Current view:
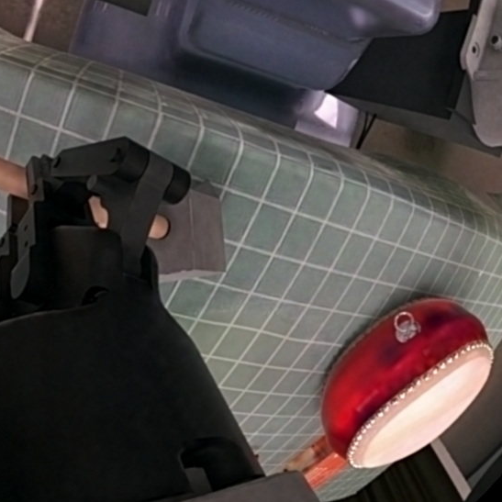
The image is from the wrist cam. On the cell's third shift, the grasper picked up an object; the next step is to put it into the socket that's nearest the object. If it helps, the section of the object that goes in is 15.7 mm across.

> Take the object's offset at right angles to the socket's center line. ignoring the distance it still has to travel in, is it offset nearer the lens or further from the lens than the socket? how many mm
nearer the lens, 1.8 mm

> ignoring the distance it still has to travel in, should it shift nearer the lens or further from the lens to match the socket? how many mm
further from the lens, 1.8 mm

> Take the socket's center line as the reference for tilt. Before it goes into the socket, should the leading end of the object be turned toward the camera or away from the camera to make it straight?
toward

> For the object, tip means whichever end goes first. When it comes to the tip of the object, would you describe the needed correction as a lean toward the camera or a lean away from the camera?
Toward

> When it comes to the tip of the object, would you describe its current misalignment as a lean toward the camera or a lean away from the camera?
Away

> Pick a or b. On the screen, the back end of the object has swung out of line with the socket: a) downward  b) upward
b

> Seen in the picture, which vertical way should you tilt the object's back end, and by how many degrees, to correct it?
Down, 3°

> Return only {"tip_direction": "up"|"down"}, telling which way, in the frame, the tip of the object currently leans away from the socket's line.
{"tip_direction": "down"}
